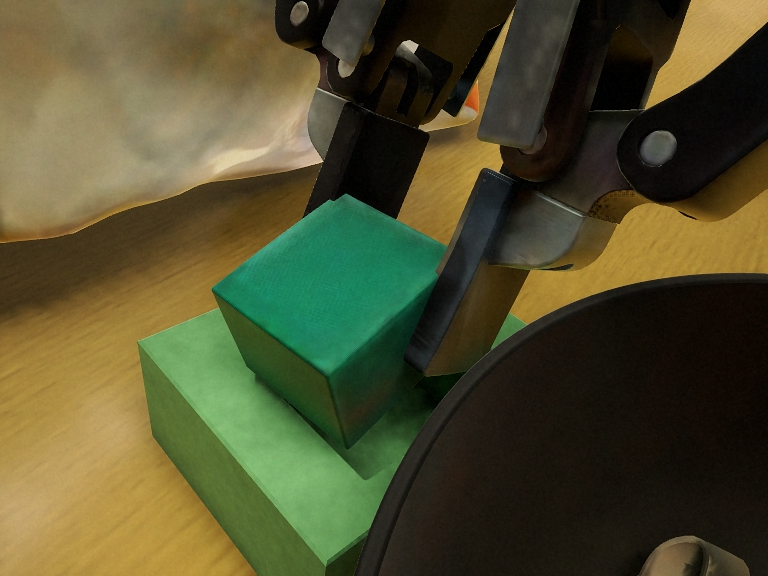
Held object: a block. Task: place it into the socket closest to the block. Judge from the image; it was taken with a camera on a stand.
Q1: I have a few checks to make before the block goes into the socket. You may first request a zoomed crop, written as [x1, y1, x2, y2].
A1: [150, 126, 600, 576]
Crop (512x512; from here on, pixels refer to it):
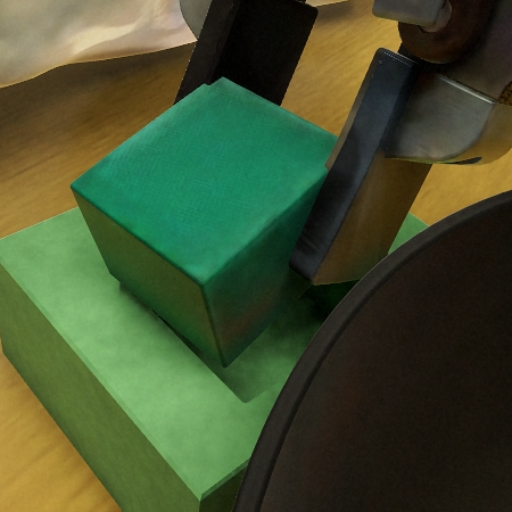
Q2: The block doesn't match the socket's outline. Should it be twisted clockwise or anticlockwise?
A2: clockwise
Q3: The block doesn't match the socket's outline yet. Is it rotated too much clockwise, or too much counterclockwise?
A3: It's rotated too much counterclockwise.
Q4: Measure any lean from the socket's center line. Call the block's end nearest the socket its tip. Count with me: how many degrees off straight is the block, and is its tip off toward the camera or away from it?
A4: 11 degrees, away from the camera.
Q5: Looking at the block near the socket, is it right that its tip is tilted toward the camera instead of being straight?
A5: No
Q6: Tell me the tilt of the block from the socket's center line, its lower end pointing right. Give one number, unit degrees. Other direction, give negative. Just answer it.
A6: 11
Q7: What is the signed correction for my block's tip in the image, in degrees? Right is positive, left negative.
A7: -11°
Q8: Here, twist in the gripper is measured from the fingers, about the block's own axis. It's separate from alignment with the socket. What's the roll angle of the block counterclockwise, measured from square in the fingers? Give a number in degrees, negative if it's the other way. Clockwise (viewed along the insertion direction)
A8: 3
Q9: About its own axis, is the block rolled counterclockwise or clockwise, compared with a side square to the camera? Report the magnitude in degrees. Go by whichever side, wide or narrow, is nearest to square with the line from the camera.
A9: Counterclockwise, 36 deg
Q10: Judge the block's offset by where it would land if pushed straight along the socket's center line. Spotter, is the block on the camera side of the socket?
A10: No
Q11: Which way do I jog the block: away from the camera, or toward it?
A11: toward
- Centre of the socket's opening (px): (261, 294)
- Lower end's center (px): (233, 256)
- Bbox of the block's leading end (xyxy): [107, 164, 359, 372]
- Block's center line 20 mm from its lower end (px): (217, 182)
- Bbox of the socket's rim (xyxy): [126, 210, 392, 406]
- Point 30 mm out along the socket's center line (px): (280, 164)
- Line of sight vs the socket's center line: 44 deg
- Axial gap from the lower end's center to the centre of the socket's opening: 7.1 mm
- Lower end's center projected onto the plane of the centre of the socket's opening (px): (230, 284)
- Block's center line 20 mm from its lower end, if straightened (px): (243, 168)
